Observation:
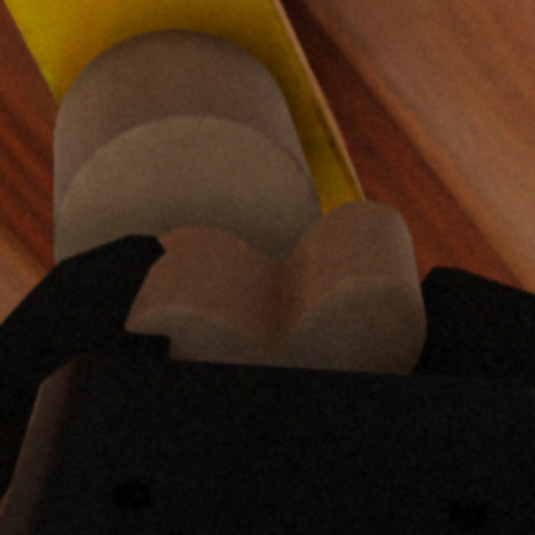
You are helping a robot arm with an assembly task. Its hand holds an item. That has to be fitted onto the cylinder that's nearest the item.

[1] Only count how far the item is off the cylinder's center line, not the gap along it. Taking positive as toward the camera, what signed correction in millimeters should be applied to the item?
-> +5.2 mm
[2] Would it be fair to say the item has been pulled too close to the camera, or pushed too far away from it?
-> pushed
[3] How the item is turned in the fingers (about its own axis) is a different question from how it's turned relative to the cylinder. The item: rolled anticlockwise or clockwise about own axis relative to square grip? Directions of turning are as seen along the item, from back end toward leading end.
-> Anticlockwise
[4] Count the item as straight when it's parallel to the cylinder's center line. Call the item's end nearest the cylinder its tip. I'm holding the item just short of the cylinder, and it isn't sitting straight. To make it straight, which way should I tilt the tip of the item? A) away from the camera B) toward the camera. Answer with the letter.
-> B
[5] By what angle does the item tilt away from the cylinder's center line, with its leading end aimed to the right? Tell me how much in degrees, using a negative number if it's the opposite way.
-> 6
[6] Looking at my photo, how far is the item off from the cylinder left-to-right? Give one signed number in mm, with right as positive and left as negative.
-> +8.2 mm
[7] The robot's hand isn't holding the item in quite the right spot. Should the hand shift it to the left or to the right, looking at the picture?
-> It should shift it to the left.
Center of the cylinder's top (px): (190, 241)
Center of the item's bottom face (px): (295, 339)
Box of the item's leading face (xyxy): [139, 189, 445, 485]
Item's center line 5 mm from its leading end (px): (294, 356)
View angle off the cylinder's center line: 25°
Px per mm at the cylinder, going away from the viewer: 8.6
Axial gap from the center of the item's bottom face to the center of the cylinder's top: 16.6 mm
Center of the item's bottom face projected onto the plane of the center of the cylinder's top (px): (276, 267)
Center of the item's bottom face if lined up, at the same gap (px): (202, 312)
